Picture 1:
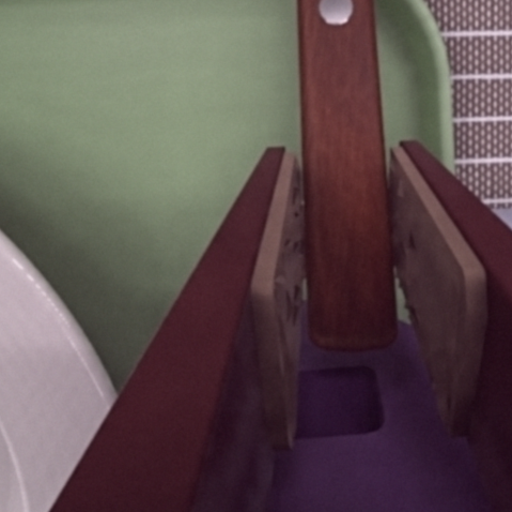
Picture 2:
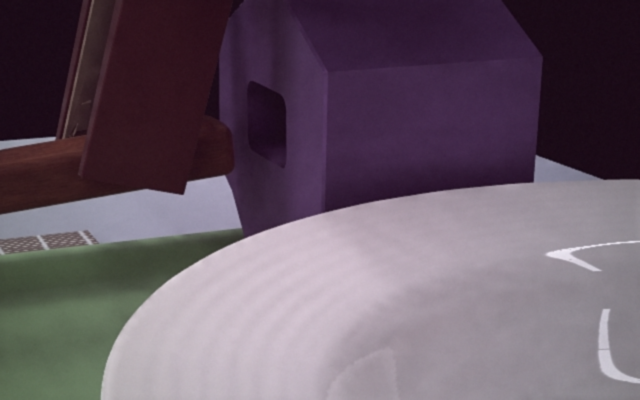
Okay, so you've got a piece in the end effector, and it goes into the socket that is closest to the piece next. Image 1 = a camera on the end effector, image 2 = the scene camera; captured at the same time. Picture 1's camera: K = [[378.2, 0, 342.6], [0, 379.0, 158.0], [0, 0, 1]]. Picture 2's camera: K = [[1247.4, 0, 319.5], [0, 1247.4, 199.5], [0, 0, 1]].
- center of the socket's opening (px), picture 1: [317, 399]
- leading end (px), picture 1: [353, 343]
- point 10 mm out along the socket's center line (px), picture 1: [312, 346]
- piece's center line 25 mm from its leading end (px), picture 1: [346, 214]
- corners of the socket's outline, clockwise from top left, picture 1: [263, 373], [377, 364], [387, 432], [241, 443]
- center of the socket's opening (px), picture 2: [266, 123]
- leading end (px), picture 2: [228, 142]
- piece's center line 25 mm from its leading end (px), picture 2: [126, 160]
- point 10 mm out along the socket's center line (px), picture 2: [226, 127]
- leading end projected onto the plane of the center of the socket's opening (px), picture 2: [254, 139]
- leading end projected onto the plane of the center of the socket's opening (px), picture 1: [356, 375]
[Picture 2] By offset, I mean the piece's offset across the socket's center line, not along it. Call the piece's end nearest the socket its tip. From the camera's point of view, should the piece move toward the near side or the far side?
Toward the near side.
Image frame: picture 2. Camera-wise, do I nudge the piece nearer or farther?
nearer
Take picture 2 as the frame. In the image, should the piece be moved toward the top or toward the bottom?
Top
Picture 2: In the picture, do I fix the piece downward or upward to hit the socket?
Fix it upward in the picture.
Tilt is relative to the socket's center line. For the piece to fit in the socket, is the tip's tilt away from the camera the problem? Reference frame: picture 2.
No
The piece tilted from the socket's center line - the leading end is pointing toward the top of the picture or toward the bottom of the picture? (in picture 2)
up
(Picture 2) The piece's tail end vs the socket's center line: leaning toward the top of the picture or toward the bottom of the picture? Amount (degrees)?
down, 5°
